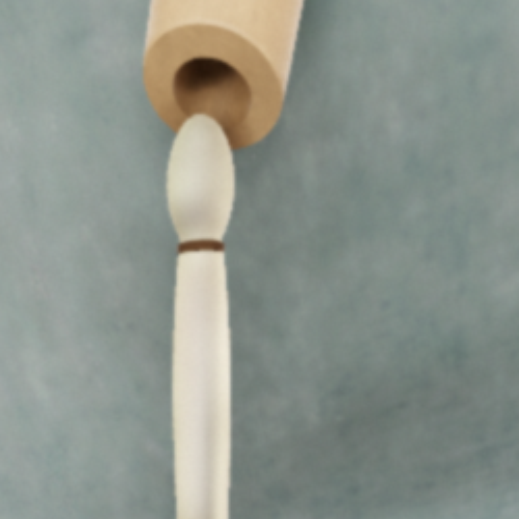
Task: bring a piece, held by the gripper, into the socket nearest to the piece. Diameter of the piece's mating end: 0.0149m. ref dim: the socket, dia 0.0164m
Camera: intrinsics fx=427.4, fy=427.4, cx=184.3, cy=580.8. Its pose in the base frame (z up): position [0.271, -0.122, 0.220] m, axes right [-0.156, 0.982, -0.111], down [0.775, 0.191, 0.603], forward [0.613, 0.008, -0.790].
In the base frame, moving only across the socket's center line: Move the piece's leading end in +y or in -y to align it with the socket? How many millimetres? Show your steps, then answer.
Move right ≈ 1.8 mm, along [0.05, 0.99, -0.11]
Move away from the camera ≈ -3.1 mm, along [0.40, -0.12, -0.91]
y: 1.8 × 0.99 + -3.1 × -0.12 = 2.2 mm
=> +y, 2.2 mm

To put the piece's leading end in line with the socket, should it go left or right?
right

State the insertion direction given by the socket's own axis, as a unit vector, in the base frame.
[-0.91, 0.00, -0.40]

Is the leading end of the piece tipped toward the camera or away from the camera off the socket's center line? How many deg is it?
toward, 16 degrees

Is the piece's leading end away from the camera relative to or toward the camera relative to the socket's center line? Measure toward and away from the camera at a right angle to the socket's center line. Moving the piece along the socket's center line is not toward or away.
away

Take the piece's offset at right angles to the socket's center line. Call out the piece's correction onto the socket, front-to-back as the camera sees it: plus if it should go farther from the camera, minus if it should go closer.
-3.1 mm

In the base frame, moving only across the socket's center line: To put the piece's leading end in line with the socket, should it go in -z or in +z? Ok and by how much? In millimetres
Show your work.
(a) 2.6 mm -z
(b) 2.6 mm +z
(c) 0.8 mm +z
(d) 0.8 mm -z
Move right ≈ 1.8 mm, along [0.05, 0.99, -0.11]
Move away from the camera ≈ -3.1 mm, along [0.40, -0.12, -0.91]
z: 1.8 × -0.11 + -3.1 × -0.91 = 2.6 mm
=> b

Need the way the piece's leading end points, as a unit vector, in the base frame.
[-0.97, -0.19, -0.11]

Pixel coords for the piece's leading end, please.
[200, 115]

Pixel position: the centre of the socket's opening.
[212, 96]

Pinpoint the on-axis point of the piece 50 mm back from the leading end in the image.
[201, 376]

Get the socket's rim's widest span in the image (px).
84 px

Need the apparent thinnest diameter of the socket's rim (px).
67 px

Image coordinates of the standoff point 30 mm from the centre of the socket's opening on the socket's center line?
[184, 262]

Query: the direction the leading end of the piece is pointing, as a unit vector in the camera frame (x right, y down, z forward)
[-0.03, -0.86, -0.51]

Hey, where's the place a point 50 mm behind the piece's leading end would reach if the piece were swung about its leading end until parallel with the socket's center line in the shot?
[159, 369]

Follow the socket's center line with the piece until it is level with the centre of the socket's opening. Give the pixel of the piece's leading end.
[201, 106]

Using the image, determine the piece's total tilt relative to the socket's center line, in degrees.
21 degrees
